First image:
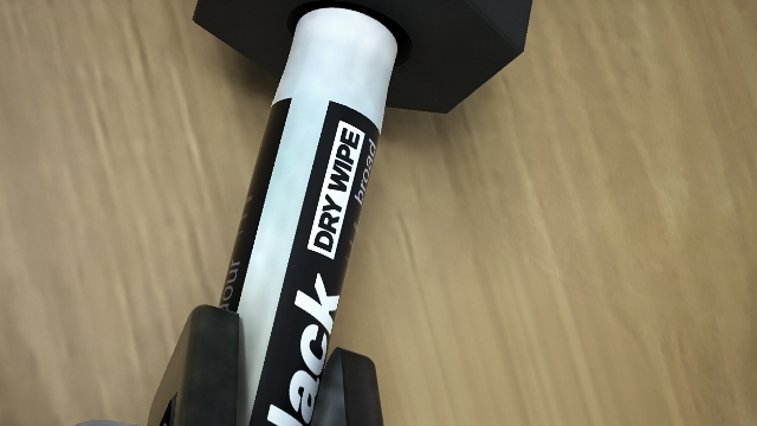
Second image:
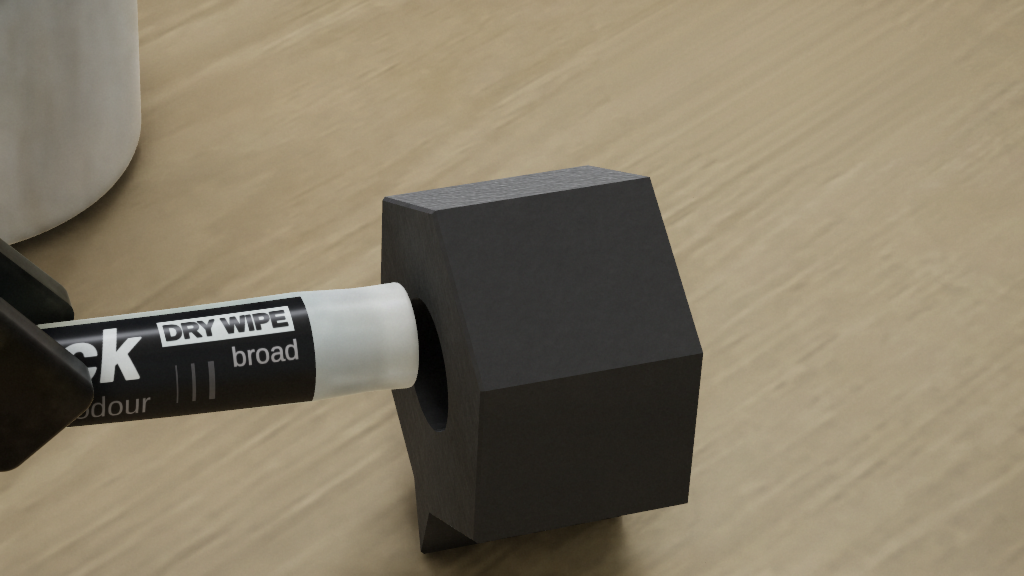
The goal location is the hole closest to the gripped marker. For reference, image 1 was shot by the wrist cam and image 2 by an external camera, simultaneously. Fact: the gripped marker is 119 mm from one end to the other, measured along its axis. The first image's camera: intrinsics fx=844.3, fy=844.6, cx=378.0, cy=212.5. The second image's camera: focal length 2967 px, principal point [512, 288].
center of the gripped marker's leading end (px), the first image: [347, 37]
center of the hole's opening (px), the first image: [349, 37]
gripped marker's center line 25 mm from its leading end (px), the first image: [316, 161]
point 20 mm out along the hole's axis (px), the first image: [325, 133]
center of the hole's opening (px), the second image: [426, 366]
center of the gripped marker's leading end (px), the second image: [404, 335]
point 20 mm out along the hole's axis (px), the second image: [313, 386]
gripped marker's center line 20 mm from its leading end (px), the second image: [289, 348]
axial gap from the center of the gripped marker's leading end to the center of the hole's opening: 3.7 mm
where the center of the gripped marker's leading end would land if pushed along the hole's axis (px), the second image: [424, 332]
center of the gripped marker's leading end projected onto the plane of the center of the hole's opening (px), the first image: [351, 20]
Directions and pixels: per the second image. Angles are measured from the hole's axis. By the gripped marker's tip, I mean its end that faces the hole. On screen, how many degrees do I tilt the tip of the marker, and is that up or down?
3°, up
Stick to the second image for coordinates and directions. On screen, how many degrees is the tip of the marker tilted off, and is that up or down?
3°, down
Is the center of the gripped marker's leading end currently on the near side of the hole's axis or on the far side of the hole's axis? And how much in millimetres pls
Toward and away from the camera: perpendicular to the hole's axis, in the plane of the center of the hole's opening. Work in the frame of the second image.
near side, 2.7 mm
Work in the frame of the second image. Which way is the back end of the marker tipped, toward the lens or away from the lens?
Toward the lens
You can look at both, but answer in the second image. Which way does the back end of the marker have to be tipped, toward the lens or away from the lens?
Away from the lens
